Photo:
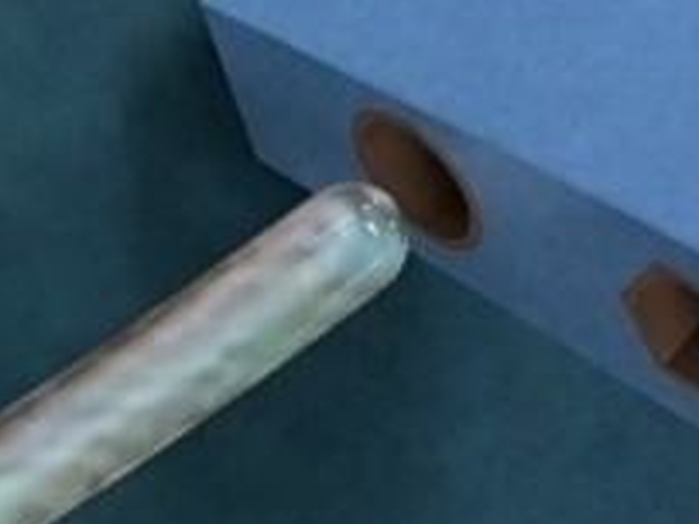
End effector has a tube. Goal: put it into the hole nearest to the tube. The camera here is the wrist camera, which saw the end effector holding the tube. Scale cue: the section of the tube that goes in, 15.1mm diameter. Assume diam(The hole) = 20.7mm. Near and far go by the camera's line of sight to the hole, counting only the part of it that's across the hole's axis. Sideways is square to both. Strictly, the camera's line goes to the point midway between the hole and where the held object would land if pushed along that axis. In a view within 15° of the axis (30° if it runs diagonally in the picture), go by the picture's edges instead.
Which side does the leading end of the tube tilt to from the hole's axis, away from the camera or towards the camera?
Towards
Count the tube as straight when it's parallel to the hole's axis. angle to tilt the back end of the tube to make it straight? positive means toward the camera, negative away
+5°
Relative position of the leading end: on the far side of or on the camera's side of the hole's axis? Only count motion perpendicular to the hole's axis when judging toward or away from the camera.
Camera's side
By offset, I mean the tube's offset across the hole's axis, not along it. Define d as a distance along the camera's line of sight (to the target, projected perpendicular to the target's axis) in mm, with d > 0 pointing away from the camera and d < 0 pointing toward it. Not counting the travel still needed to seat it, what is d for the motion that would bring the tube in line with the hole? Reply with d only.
3.0
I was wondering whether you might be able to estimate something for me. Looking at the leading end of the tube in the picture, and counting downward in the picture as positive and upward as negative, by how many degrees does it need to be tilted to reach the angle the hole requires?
-5°
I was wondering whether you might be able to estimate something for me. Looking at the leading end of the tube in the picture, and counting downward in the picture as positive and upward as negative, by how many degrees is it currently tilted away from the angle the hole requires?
+5°
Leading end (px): (393, 207)
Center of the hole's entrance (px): (414, 181)
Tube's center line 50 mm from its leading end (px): (83, 429)
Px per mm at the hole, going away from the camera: 3.1
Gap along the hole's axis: 0.0062 m
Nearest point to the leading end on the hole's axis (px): (384, 210)
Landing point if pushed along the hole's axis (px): (424, 178)
